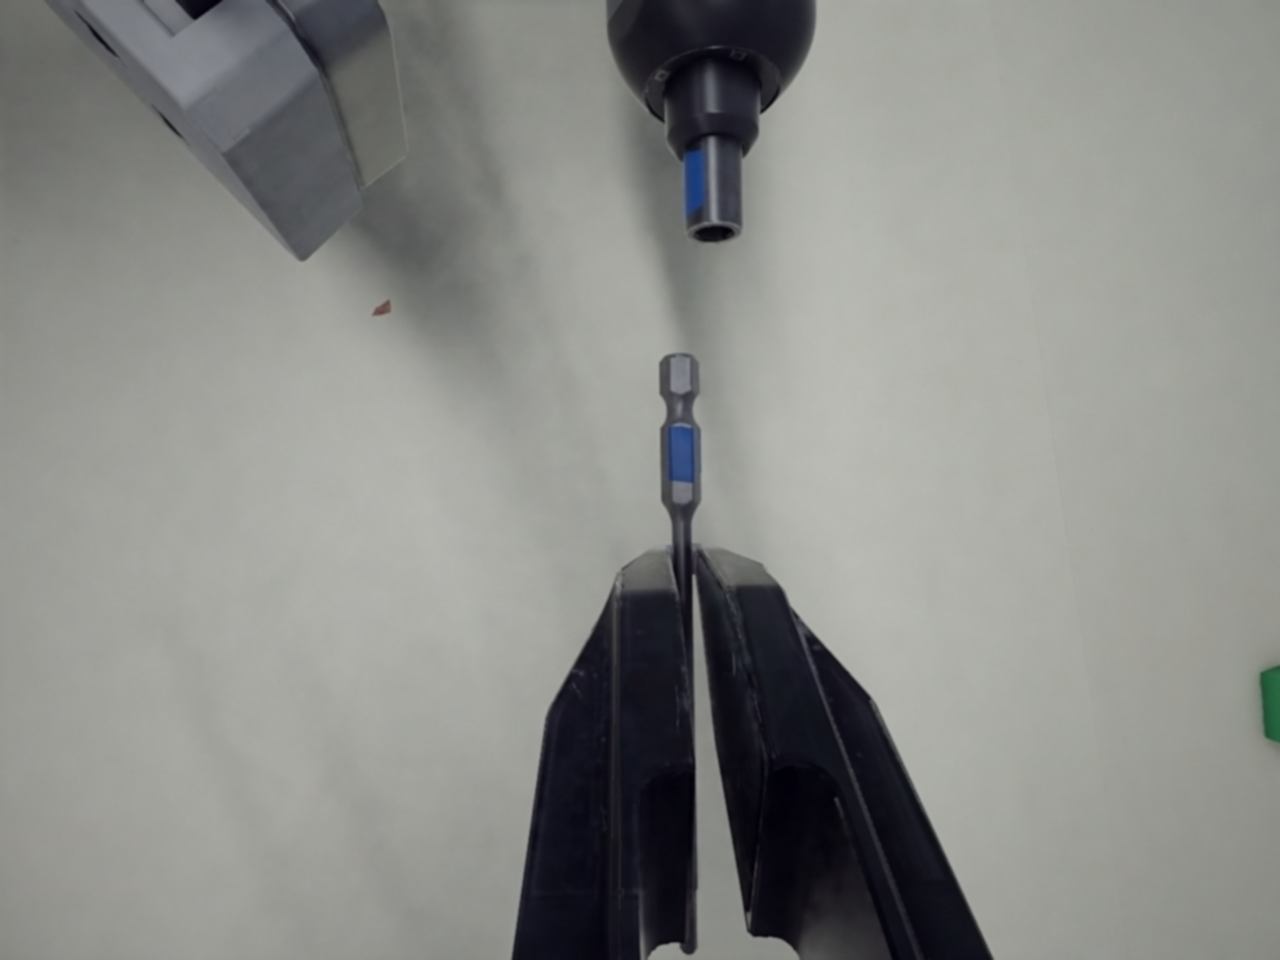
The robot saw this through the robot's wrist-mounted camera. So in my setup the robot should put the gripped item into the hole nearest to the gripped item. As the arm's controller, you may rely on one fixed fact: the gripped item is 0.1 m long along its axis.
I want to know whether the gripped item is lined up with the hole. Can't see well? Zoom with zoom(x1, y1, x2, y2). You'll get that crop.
zoom(410, 70, 860, 520)
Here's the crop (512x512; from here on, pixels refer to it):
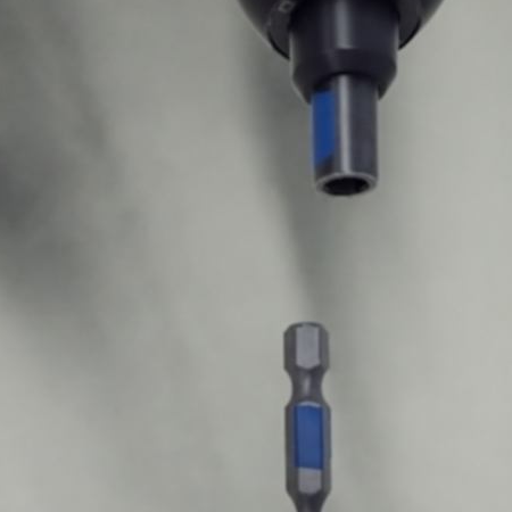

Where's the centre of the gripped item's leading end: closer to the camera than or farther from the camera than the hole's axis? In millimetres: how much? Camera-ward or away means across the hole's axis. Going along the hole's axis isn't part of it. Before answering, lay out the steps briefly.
Leading end at [305, 325], hole at [345, 186]
Gap along the axis ≈ 21.7 mm
Pushed straight in, it lands at [303, 184]
Its miss has a component of 4.2 px closer to the camera
Scale that way ≈ 2.43 px/mm
Offset = 4.2 / 2.43 = 1.7 mm
Answer: Closer, 1.7 mm

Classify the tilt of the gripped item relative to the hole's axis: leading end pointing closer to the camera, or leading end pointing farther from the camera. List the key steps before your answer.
If it were straight, the gripped item would be seen about 80° from end-on
It's seen about 76° from end-on
Its back end leans 80 - 76 = 4° closer to the camera, so its leading end points farther from the camera
Answer: Farther
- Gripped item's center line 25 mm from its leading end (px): [308, 487]
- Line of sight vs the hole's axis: 70 deg
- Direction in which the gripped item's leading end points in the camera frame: [-0.01, -1.00, 0.06]
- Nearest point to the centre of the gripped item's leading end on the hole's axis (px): [347, 326]
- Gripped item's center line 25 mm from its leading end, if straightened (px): [308, 487]
